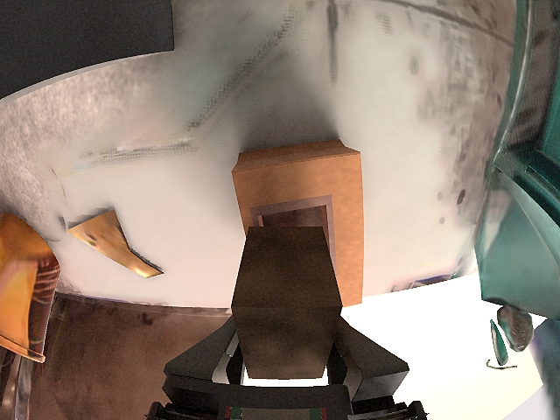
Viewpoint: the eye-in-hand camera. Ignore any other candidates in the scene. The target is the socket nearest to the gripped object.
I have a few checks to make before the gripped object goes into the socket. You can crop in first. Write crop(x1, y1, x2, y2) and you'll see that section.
crop(150, 170, 380, 400)
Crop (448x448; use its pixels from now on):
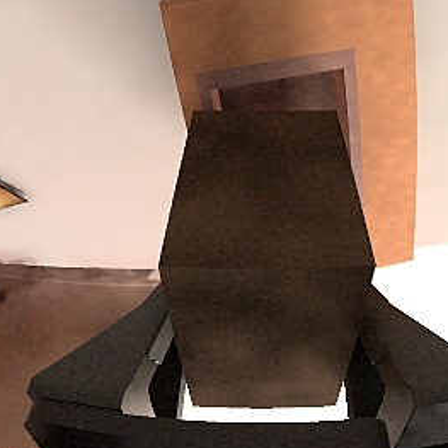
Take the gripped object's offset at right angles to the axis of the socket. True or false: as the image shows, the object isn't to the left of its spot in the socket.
False
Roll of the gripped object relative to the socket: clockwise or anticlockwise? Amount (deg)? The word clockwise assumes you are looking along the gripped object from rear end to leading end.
Clockwise, 8.2°
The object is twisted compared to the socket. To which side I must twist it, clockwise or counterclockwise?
Counterclockwise
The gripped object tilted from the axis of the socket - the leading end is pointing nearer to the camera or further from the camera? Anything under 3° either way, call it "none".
Nearer
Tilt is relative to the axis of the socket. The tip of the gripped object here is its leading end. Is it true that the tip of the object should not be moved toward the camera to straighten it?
Yes
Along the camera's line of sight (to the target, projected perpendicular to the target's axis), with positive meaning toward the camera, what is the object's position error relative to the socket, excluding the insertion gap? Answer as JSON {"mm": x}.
{"mm": -3.8}
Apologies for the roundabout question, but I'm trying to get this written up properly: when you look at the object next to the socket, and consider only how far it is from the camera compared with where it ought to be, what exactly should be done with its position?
Move it closer to the camera
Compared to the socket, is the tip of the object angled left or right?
Right.
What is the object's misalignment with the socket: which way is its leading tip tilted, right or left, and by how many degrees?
Right, 4.9 degrees
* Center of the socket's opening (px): (290, 170)
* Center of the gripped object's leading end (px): (264, 197)
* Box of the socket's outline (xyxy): [210, 68, 355, 252]
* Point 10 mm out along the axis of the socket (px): (293, 183)
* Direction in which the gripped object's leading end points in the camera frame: [0.01, -0.45, 0.89]
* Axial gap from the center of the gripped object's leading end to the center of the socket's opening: 0.0102 m
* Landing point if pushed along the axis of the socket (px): (262, 183)
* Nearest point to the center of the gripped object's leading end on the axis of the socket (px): (293, 184)
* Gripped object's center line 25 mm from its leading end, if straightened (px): (269, 238)
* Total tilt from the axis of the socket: 7.3°
